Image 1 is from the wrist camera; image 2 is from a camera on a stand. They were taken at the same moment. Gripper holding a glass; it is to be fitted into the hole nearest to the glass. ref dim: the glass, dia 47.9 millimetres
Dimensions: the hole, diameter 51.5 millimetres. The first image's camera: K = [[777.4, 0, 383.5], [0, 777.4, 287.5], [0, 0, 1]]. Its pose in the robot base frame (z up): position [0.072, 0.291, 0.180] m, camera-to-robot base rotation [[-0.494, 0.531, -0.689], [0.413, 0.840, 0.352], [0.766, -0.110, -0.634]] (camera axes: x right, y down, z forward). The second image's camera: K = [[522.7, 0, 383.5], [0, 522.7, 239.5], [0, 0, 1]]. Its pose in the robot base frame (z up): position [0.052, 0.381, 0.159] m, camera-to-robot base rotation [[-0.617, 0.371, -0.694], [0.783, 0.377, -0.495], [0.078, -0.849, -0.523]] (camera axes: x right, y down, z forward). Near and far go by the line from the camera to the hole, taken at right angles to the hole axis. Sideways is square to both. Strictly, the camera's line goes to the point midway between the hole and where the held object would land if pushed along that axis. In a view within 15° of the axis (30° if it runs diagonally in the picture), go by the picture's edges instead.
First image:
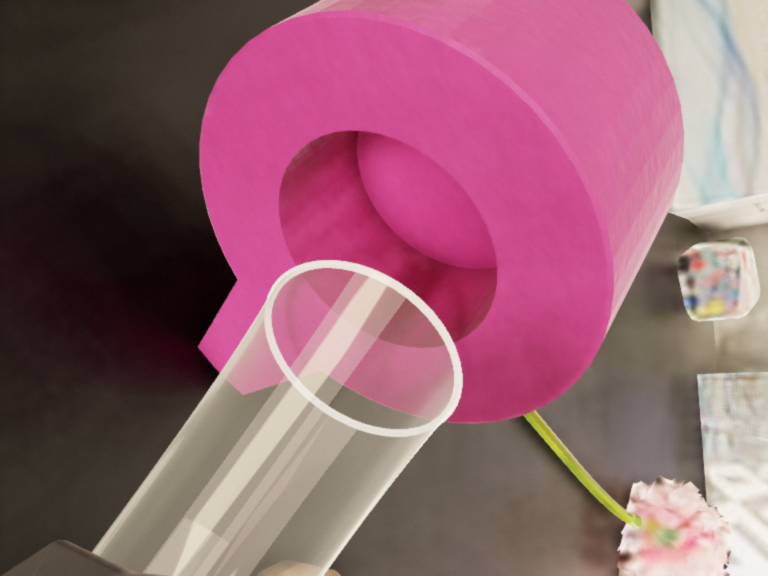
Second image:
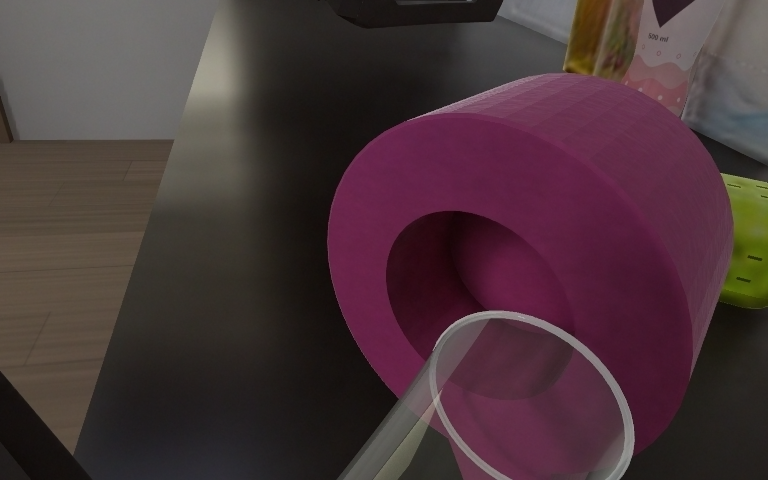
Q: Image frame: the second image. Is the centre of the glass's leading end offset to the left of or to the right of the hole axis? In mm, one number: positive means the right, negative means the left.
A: 23.1
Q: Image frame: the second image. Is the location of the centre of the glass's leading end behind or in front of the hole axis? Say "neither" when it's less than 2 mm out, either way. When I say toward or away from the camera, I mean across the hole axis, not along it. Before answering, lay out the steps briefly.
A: The second image: leading end at (521, 405), hole at (469, 309)
The first image: leading end at (360, 351), hole at (381, 247)
Let g be the gap along the axis, d the offset away from the second image's camera, and s the offset to the right in the second image
s ≈ 23.1 mm
In the second image it looks 6.6 mm out along the axis: 0.68 g + 0.73 d - 0.09 s = 6.6
In the first image it looks 12.7 mm across the axis (right is positive): -0.71 d + 0.7 s = 12.7
Solving: g = 7.5 mm, d = 4.9 mm
Answer: Behind
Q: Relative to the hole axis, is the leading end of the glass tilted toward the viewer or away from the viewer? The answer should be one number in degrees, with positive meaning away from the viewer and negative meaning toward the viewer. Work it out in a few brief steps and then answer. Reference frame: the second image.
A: If it were straight, the glass would be seen about 47° from end-on
It's seen about 42° from end-on
Its tail end leans 47 - 42 = 5° toward the viewer, so its leading end points away from the viewer
Answer: 5
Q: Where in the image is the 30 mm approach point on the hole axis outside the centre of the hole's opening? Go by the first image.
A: (299, 331)
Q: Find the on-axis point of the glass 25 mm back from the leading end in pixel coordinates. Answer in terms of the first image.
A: (304, 429)
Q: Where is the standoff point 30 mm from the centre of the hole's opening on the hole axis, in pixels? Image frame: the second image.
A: (397, 378)
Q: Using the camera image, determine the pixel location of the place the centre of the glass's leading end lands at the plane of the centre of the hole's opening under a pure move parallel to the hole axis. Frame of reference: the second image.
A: (534, 386)
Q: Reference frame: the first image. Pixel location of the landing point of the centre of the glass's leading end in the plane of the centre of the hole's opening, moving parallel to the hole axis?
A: (377, 331)
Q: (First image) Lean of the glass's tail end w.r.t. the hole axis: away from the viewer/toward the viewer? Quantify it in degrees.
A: 3° toward
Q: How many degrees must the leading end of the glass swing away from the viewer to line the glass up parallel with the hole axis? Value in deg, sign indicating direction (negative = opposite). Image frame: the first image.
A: -3
